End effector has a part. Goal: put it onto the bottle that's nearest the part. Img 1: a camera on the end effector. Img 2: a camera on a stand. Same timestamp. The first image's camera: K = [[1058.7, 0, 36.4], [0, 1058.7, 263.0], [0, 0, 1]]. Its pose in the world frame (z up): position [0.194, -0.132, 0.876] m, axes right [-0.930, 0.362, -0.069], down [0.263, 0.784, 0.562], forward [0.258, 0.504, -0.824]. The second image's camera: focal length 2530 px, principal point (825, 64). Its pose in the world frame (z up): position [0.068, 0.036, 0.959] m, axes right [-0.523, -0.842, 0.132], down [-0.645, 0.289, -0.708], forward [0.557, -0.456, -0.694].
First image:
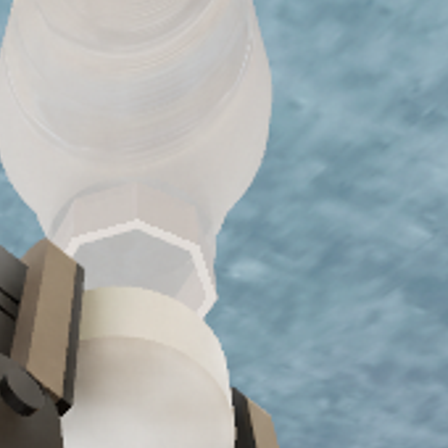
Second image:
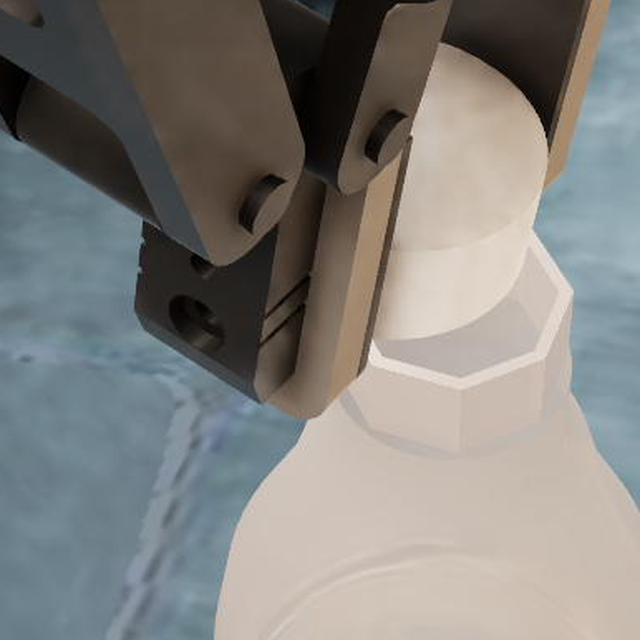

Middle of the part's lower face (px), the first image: (119, 380)
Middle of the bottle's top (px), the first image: (130, 292)
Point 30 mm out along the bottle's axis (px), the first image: (131, 435)
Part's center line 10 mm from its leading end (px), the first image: (118, 421)
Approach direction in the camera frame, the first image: [0.07, -0.56, 0.82]
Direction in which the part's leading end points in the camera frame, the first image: [0.08, -0.46, 0.89]
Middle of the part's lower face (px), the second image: (379, 225)
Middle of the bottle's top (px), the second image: (454, 295)
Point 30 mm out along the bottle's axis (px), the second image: (463, 97)
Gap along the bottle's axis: 10.4 mm
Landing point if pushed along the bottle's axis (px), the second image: (378, 290)
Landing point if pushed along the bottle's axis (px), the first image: (119, 335)
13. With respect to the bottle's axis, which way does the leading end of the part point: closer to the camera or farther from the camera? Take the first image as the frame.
Farther
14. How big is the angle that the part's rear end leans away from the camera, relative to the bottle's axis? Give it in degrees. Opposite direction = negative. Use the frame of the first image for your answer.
-7
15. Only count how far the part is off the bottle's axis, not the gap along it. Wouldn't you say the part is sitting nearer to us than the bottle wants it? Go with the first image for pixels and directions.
No
